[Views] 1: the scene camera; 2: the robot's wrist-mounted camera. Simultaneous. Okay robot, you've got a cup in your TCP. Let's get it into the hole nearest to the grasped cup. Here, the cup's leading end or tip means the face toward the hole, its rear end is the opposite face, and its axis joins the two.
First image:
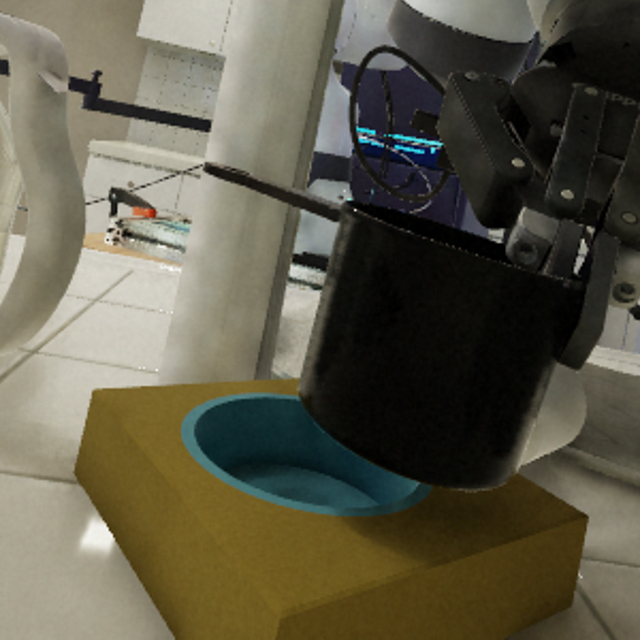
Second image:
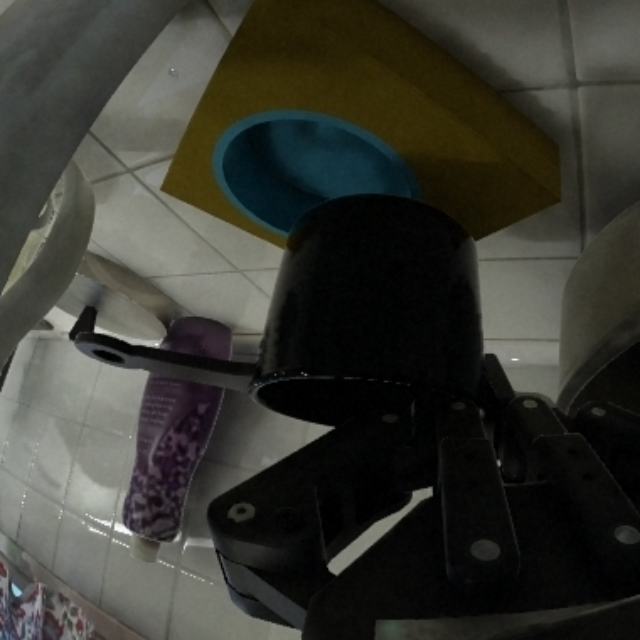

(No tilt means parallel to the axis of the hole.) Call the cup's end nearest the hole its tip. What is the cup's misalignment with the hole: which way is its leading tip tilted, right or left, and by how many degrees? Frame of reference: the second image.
Left, 5.3 degrees
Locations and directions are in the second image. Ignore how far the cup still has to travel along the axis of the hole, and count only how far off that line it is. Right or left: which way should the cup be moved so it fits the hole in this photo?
left
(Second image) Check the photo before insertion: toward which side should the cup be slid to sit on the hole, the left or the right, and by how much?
The left, 31.0 mm
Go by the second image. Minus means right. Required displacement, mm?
31.0 mm
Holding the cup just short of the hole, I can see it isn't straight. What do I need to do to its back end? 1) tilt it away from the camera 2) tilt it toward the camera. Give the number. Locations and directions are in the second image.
1
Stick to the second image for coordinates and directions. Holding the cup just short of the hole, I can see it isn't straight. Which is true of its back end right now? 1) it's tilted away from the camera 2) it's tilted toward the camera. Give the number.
2
